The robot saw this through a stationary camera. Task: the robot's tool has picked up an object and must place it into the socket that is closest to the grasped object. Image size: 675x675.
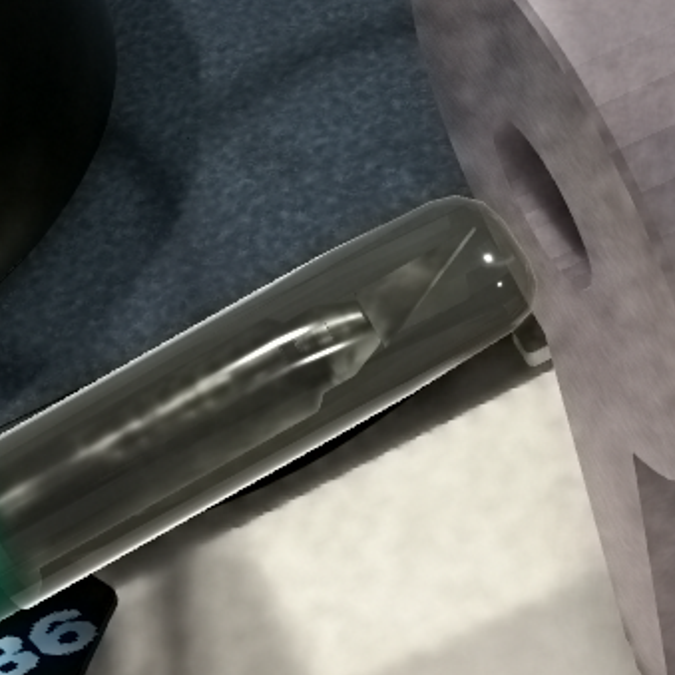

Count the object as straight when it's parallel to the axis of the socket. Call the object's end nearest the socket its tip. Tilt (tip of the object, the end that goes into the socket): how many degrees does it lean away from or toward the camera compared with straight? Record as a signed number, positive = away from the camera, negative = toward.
-6°
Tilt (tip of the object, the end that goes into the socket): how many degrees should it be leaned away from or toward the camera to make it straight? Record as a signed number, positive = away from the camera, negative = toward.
6°
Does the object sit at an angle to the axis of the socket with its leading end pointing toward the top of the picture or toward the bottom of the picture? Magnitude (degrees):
5° up
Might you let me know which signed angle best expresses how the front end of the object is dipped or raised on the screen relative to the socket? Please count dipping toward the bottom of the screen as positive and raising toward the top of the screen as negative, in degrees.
-5°
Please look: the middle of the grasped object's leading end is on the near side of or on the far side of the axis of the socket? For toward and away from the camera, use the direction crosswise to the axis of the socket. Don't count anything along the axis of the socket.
Near side
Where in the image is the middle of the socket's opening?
(540, 202)
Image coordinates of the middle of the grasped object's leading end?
(514, 239)
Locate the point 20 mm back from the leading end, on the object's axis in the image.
(284, 367)
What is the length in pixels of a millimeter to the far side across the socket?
3.0
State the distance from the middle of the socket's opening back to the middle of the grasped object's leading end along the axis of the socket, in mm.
3.8
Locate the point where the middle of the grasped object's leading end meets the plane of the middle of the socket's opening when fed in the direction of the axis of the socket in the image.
(560, 219)
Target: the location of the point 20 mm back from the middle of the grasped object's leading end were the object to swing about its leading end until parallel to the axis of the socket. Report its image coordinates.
(274, 345)
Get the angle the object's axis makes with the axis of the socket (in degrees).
8
